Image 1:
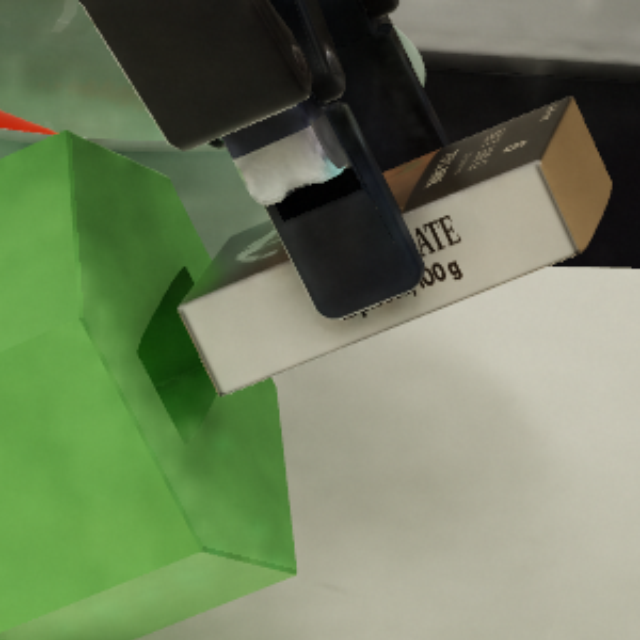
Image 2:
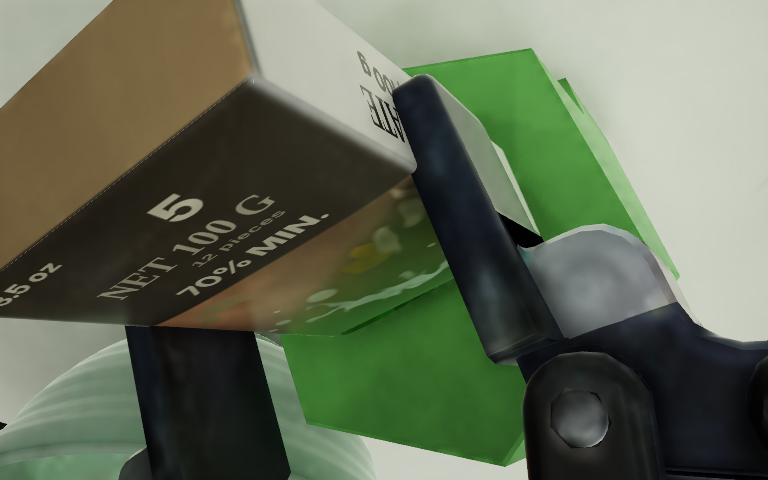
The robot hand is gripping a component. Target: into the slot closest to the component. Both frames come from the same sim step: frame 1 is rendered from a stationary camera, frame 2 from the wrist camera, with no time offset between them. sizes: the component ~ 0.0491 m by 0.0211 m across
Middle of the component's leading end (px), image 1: [225, 317]
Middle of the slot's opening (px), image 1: [185, 354]
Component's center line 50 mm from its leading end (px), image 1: [461, 221]
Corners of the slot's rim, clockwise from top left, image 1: [183, 261], [233, 360], [188, 452], [134, 348]
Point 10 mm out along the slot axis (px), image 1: [231, 335]
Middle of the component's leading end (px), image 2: [413, 245]
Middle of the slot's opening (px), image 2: [411, 246]
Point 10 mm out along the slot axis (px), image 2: [388, 239]
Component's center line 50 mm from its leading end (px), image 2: [233, 187]
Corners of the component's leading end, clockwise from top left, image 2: [309, 252], [501, 143], [542, 237], [333, 338]
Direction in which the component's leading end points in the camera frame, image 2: [0.52, 0.16, 0.84]
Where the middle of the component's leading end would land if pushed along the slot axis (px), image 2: [440, 253]
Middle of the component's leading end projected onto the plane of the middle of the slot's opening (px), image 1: [168, 341]
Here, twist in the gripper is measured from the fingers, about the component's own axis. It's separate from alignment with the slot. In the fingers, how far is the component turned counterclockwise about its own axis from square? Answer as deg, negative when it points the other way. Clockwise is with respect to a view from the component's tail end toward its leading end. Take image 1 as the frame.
-1.7
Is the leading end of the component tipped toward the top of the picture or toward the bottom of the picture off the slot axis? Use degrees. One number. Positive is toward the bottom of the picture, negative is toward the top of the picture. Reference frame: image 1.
-0.9
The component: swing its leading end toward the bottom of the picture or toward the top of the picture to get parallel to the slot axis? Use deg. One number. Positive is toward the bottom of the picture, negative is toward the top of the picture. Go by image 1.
0.9
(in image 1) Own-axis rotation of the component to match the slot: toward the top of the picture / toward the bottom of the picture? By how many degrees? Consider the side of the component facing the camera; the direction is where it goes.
Down, 3.1°
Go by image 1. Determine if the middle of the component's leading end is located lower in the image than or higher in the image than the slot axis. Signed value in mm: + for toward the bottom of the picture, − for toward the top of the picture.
-3.5
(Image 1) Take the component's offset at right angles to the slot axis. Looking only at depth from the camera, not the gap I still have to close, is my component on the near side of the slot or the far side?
It's on the near side.
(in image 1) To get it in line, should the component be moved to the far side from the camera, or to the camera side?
To the far side from the camera, 6.8 mm.
